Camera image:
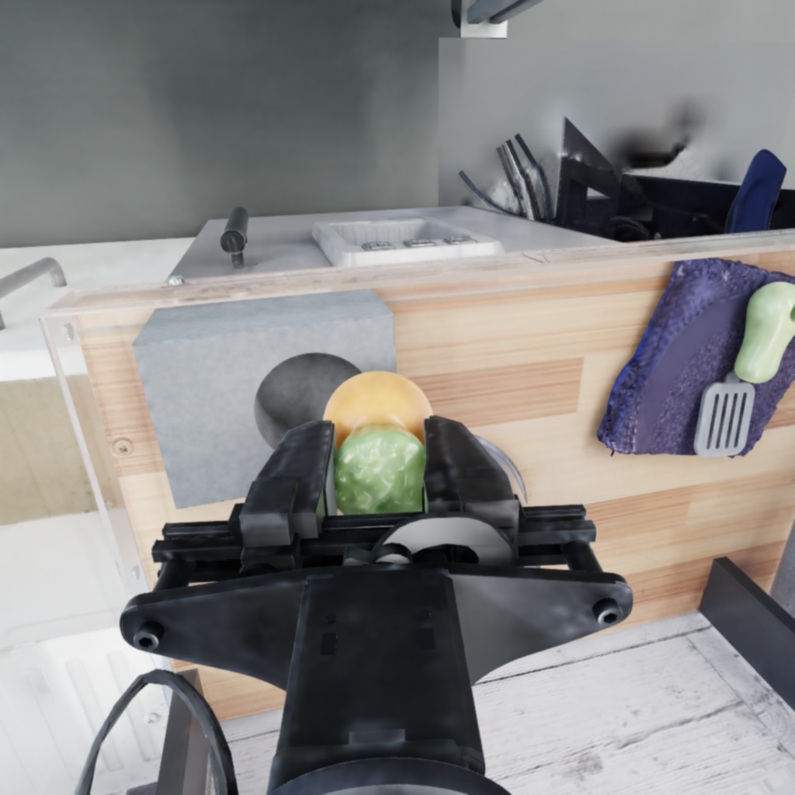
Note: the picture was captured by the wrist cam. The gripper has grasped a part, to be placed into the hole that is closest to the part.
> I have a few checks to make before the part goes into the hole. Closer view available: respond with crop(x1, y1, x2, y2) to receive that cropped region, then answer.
crop(130, 250, 560, 680)
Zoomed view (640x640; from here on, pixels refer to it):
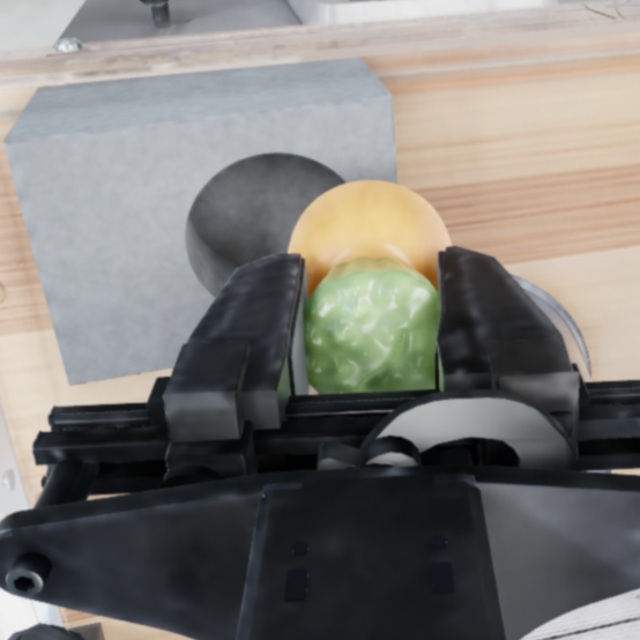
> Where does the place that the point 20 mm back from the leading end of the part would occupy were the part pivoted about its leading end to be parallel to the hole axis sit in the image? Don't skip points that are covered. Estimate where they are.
x=388, y=293
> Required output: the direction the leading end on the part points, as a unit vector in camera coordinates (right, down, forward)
[-0.04, -0.40, 0.92]
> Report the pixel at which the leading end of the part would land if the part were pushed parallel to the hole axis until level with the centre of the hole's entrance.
x=359, y=229
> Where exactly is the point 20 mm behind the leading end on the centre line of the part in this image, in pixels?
x=370, y=294
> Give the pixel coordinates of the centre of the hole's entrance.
x=275, y=238
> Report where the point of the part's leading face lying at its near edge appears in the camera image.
x=348, y=180
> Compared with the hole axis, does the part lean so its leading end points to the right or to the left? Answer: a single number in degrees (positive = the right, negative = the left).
10
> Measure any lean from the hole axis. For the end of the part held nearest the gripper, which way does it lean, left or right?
left
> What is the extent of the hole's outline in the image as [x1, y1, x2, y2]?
[185, 153, 363, 316]
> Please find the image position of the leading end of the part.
x=370, y=253
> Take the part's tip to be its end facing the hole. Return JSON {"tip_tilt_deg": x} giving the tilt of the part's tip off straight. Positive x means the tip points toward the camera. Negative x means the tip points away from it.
{"tip_tilt_deg": -3}
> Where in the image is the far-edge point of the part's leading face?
x=390, y=320
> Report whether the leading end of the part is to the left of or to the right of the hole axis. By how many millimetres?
20.0 mm right
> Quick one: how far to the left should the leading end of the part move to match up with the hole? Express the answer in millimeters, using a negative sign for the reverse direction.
20.0
